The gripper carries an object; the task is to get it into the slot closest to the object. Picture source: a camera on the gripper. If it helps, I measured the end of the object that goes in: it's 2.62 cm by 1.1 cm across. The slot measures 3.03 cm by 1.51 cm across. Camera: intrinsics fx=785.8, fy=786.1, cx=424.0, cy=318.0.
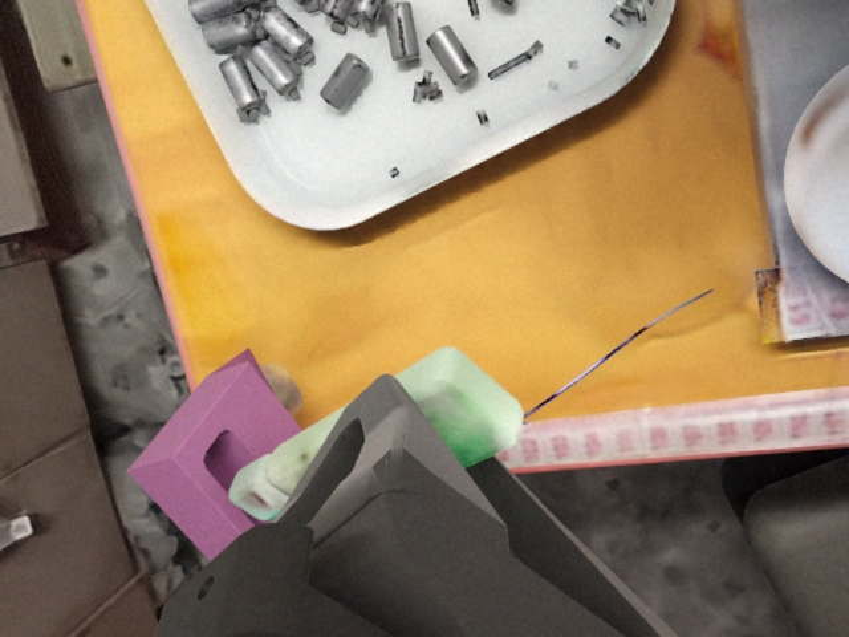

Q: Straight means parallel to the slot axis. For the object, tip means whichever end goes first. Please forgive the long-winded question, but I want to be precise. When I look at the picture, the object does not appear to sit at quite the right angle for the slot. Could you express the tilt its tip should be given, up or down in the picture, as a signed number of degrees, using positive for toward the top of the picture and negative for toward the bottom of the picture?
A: +9.8°

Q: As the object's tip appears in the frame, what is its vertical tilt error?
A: Tip tilted down

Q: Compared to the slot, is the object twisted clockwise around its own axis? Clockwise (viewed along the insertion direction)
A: no

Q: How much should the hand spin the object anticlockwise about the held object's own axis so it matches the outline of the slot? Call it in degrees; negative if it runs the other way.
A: -8.9

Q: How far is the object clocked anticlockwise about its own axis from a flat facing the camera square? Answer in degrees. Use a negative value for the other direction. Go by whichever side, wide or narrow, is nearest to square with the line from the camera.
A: 35.2

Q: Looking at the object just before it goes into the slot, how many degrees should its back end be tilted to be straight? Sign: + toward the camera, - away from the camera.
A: -6.2°

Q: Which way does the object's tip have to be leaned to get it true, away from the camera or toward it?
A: Toward
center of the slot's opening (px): [245, 480]
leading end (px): [265, 508]
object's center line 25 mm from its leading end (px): [320, 479]
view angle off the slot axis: 42.6 degrees
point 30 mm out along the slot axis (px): [323, 460]
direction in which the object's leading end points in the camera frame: [-0.69, 0.44, 0.58]
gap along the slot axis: 0.7 cm
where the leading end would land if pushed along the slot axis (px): [248, 512]
